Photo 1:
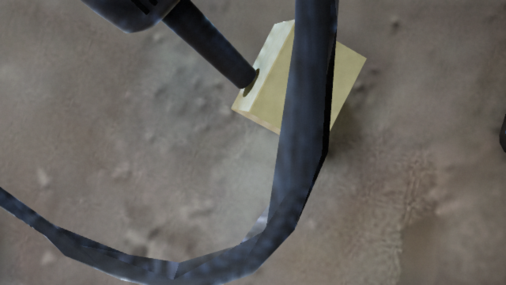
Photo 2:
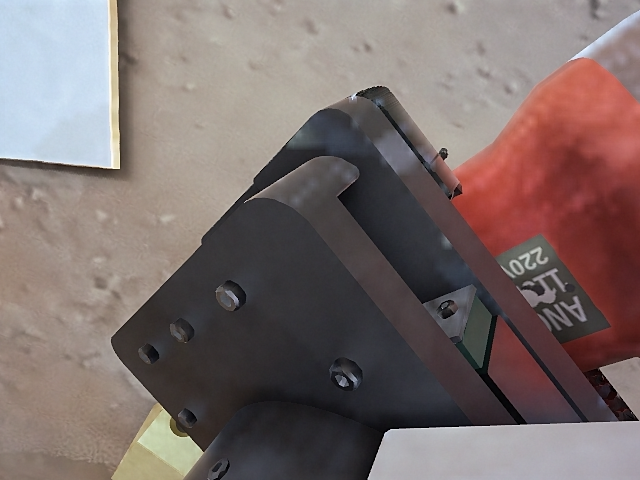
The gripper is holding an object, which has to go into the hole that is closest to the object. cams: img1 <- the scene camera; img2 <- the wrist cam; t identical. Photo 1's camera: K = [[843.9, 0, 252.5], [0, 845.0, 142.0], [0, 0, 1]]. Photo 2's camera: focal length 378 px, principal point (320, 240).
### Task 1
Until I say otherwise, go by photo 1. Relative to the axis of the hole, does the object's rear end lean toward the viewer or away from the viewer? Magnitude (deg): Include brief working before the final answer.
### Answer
If it were straight, the object would be seen about 78° from end-on
It's seen about 67° from end-on
Its rear end leans 78 - 67 = 11° toward the viewer, so its leading end points away from the viewer
Final answer: 11 degrees toward

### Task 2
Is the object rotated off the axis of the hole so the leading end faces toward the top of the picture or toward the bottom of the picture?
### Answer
down
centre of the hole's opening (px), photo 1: (251, 82)
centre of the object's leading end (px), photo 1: (247, 80)
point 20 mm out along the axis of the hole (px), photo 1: (213, 62)
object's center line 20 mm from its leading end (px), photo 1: (218, 51)
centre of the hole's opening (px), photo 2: (182, 424)
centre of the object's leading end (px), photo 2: (185, 422)
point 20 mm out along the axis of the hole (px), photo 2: (198, 403)
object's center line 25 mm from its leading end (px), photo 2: (207, 410)
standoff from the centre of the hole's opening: 1.9 mm
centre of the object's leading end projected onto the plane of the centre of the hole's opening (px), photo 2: (183, 423)
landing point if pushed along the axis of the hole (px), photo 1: (251, 82)
